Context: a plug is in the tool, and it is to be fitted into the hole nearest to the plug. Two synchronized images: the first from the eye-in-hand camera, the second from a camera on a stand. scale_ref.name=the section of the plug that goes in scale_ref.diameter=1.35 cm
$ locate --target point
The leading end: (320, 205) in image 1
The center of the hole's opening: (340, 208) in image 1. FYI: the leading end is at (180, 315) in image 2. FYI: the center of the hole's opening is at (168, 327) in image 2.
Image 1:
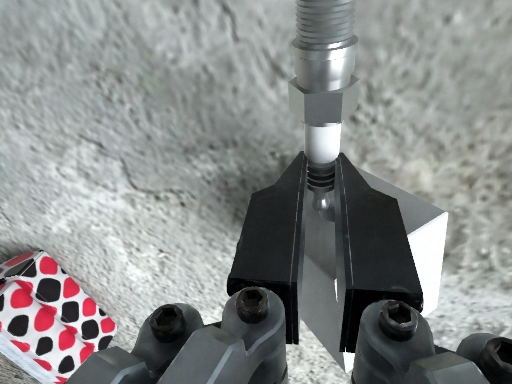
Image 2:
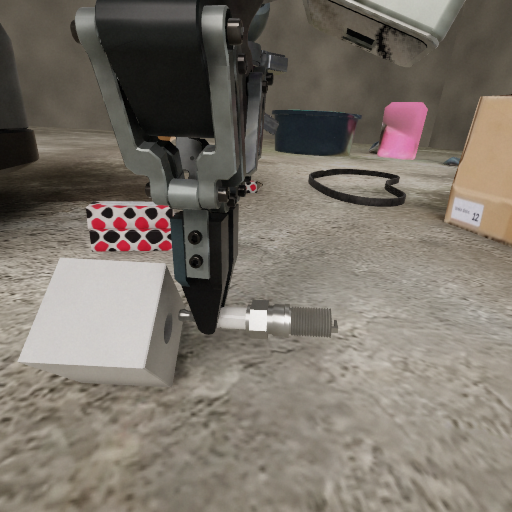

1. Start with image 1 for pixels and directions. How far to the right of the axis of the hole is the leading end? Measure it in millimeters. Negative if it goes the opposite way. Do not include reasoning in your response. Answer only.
-6.7
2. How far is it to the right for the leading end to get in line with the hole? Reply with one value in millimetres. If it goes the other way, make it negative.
6.7
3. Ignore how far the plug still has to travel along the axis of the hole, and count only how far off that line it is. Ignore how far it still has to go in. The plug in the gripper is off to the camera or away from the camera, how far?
To the camera, 3.0 mm.
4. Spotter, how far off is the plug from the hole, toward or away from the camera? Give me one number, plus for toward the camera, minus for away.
+3.0 mm
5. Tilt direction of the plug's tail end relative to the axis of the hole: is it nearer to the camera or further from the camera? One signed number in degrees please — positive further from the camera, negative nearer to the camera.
-5
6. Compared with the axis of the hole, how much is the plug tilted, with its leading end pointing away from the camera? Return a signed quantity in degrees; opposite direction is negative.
5
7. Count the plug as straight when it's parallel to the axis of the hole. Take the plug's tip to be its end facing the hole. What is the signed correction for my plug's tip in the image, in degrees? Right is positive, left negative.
7°
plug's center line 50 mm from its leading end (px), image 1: (323, 57)
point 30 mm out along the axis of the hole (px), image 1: (332, 130)
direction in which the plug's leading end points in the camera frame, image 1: [0.10, 0.77, 0.63]
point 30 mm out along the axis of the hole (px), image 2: (230, 331)
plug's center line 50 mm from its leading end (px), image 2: (280, 320)
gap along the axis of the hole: 4.4 mm
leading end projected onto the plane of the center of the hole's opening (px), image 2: (171, 314)
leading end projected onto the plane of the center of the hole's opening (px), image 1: (321, 215)
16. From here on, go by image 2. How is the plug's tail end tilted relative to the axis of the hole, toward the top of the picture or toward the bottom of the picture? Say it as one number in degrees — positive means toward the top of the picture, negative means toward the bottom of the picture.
0
